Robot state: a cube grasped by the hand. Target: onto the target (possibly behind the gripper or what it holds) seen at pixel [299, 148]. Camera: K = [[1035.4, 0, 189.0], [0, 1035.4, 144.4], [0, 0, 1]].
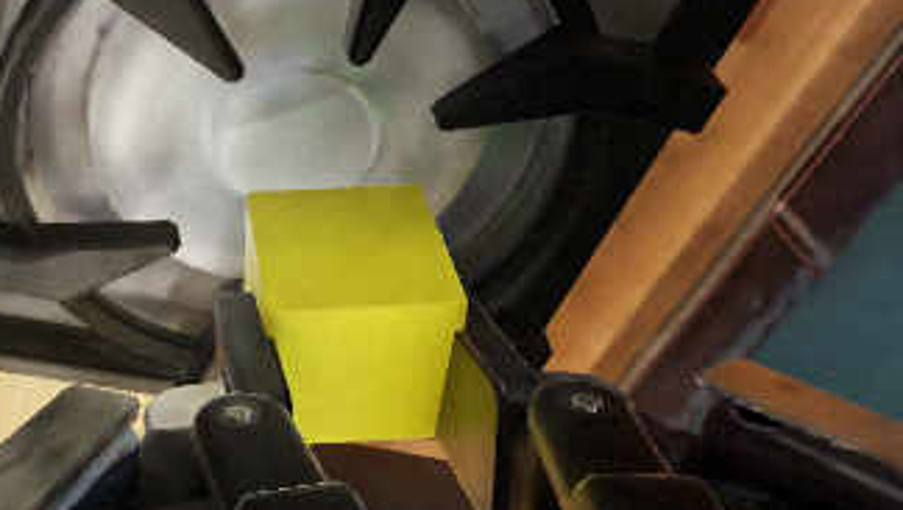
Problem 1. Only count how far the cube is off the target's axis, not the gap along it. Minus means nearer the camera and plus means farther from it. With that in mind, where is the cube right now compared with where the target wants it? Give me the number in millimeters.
+7.2 mm
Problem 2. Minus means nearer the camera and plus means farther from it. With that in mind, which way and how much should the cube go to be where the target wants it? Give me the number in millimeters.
-7.2 mm
